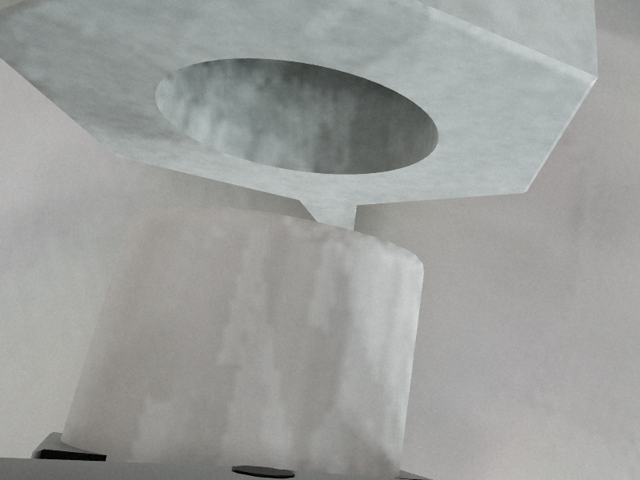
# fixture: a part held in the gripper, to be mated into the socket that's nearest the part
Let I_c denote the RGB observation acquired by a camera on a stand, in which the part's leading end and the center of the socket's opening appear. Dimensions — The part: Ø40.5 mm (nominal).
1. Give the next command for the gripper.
Tilt the part's tail end 2° right and 3° towards the camera, pivoting on its leading end. Then slide it straight in.
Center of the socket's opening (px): [299, 127]
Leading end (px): [282, 239]
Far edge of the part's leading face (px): [279, 256]
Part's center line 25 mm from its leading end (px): [240, 438]
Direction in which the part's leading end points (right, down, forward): [0.14, -0.91, 0.38]
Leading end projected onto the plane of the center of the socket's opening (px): [302, 128]
